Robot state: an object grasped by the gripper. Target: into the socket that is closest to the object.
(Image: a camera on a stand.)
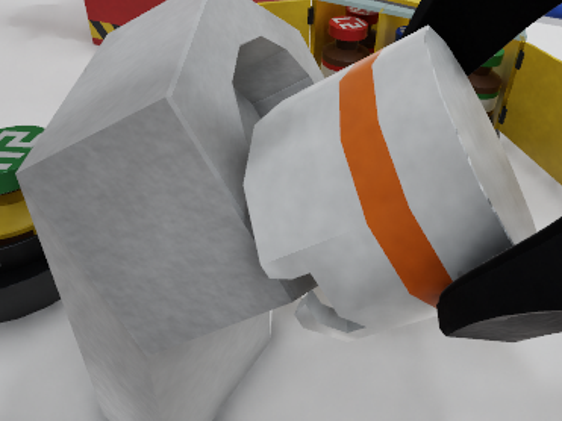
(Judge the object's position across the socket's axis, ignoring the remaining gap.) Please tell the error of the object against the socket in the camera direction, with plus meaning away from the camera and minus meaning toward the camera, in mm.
-19 mm

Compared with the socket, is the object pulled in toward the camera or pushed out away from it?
Pulled in

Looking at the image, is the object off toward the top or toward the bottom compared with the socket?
It's off toward the bottom of the image.

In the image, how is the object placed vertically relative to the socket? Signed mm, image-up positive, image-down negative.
-27 mm

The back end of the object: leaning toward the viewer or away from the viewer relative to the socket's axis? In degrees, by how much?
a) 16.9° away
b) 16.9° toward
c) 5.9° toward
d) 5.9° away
c

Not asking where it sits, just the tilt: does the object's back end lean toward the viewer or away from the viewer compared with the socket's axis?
Toward

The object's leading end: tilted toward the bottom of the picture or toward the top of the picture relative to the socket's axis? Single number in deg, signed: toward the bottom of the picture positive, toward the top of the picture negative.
+0.6

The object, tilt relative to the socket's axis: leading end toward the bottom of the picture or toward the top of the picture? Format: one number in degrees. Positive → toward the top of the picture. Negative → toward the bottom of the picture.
-0.6
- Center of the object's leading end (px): [326, 205]
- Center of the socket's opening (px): [297, 122]
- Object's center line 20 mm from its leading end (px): [387, 179]
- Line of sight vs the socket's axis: 65.3°
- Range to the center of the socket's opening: 13.9 cm
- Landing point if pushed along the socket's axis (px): [303, 214]
